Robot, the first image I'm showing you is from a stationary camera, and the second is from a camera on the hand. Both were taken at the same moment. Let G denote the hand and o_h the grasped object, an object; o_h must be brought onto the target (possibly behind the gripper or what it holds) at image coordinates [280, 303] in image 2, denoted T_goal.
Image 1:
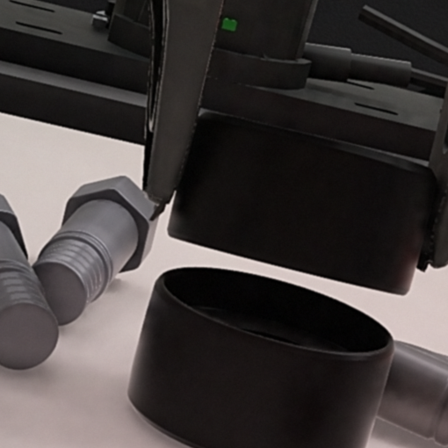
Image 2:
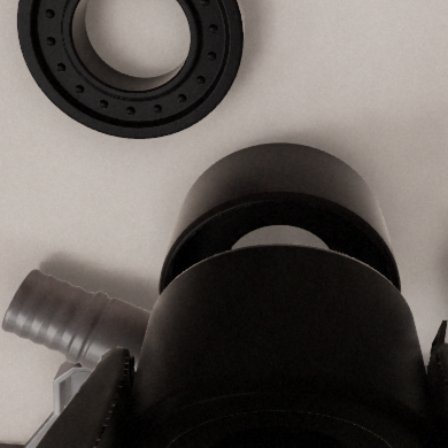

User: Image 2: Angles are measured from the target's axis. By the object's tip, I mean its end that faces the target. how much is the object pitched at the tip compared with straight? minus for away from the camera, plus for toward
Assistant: +12°

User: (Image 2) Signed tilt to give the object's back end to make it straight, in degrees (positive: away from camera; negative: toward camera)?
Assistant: -12°
